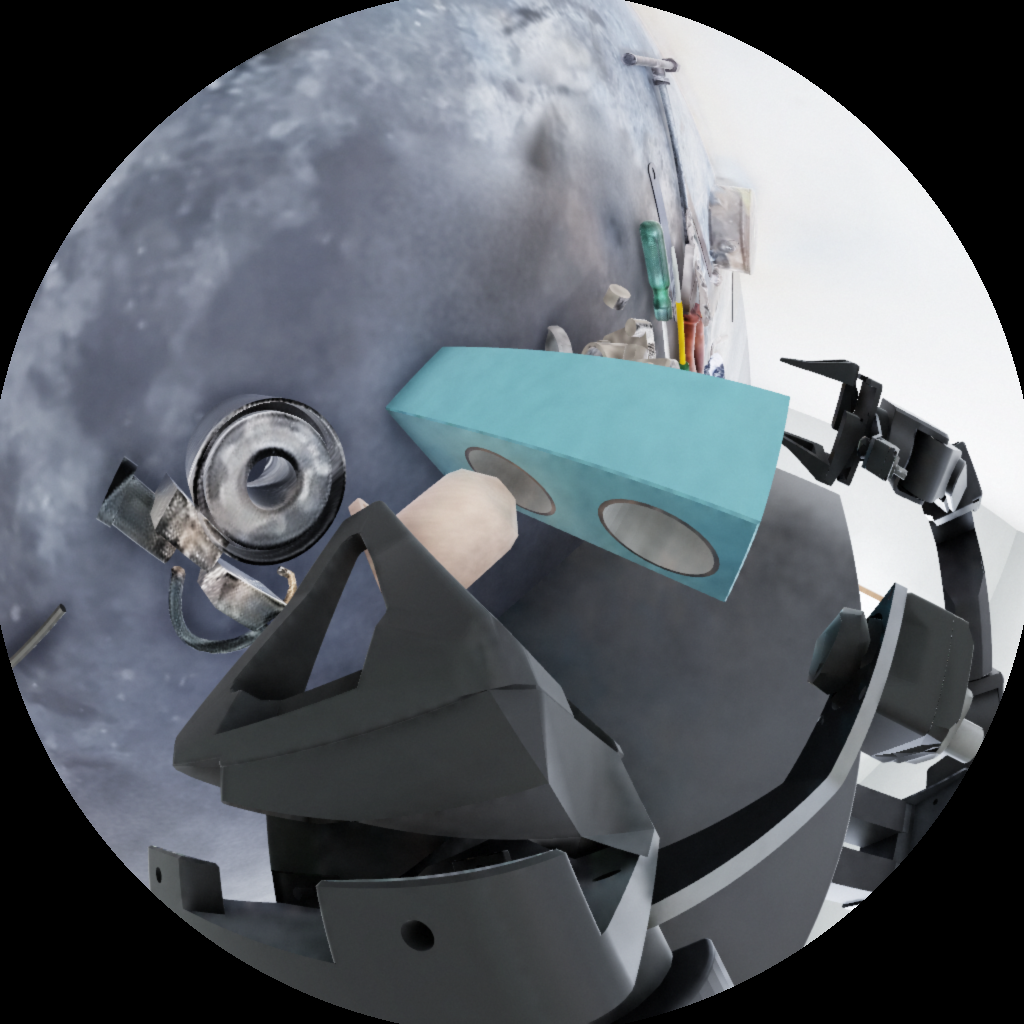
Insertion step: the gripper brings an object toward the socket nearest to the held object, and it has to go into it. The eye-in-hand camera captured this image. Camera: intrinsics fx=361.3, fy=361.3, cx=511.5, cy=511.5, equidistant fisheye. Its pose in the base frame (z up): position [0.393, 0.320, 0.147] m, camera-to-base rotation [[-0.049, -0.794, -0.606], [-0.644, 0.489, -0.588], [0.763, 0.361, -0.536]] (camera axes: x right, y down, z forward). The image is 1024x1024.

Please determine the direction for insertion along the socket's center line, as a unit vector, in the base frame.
[0.46, -0.89, 0.00]
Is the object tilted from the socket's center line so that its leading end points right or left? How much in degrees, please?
14 degrees right
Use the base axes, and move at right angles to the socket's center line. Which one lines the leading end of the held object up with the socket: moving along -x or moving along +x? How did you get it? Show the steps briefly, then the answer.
Move right ≈ -0.2 mm, along [-0.53, -0.27, 0.80]
Move farther from the camera ≈ 6.6 mm, along [-0.71, -0.37, -0.60]
x: -0.2 × -0.53 + 6.6 × -0.71 = -4.6 mm
Answer: -x
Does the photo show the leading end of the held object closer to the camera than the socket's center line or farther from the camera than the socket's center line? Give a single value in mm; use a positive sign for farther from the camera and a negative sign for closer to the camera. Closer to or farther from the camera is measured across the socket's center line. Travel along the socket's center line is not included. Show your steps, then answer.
Leading end at (505,488), socket at (509,483)
Gap along the axis ≈ 4.2 mm
Pushed straight in, it lands at (513,478)
Its miss has a component of 6.4 px closer to the camera
Scale that way ≈ 0.96 px/mm
Offset = 6.4 / 0.96 = 6.7 mm
Answer: -6.7
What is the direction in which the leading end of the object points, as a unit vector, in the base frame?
[0.45, -0.84, 0.32]
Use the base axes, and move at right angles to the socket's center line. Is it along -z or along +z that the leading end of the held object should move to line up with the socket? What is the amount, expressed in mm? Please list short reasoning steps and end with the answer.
Move right ≈ -0.2 mm, along [-0.53, -0.27, 0.80]
Move farther from the camera ≈ 6.6 mm, along [-0.71, -0.37, -0.60]
z: -0.2 × 0.8 + 6.6 × -0.6 = -4.1 mm
Answer: 4.1 mm -z
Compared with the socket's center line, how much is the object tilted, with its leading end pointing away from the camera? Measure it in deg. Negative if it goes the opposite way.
-12
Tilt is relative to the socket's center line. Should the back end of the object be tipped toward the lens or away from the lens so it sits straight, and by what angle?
Toward the lens, 12°
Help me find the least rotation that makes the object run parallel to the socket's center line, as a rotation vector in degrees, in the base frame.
[17, 9, -1]
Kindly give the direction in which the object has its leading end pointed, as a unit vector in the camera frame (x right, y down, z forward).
[0.76, -0.65, 0.05]
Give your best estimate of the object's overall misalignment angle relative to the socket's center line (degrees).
19
